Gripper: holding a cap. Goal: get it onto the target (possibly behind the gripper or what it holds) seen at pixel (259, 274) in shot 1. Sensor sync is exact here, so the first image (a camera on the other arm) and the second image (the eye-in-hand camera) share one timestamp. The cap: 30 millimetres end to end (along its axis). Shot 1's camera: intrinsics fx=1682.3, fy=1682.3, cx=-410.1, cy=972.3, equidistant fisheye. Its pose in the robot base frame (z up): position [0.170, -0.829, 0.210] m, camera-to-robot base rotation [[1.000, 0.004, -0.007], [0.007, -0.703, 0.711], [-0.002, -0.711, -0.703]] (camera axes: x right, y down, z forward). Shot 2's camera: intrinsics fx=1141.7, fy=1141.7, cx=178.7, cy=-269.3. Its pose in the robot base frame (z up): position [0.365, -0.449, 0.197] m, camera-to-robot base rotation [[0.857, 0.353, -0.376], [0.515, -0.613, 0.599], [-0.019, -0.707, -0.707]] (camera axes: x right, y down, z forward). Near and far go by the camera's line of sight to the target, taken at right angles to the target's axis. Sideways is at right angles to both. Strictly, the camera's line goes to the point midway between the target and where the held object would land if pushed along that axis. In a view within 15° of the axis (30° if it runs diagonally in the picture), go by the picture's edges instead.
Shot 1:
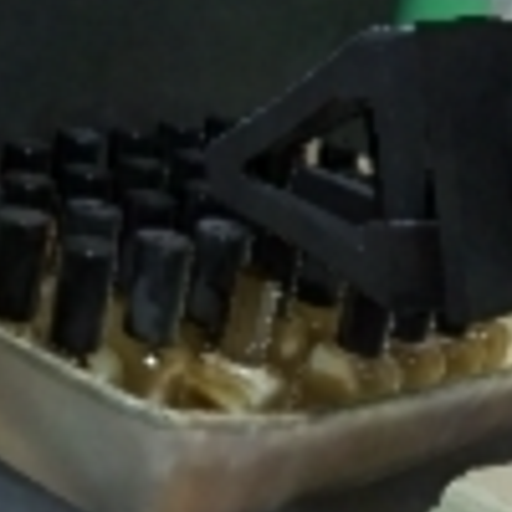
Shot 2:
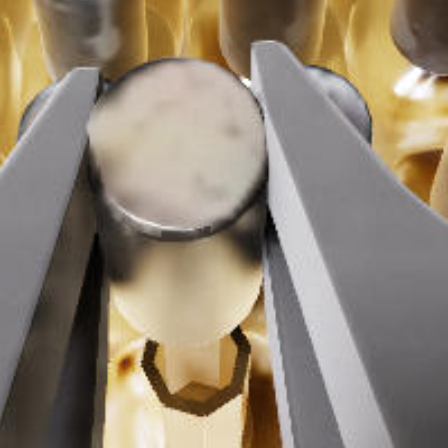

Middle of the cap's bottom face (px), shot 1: (253, 222)
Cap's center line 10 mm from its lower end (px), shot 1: (260, 188)
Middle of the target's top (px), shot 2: (195, 355)
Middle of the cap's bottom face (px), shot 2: (185, 265)
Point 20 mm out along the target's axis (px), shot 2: (194, 287)
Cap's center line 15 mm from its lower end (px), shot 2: (181, 207)
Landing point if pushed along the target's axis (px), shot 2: (186, 312)
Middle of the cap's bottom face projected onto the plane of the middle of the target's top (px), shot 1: (245, 269)
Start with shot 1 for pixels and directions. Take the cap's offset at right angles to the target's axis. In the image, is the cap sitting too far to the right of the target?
No
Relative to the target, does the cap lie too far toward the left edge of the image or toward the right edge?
It lies too far toward the left edge.
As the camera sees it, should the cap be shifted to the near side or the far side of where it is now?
the near side
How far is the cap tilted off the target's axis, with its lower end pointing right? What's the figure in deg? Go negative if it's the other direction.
-1
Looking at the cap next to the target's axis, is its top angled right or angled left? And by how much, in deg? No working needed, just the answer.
1° right
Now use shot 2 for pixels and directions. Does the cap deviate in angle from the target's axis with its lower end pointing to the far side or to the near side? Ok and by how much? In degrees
1° to the far side
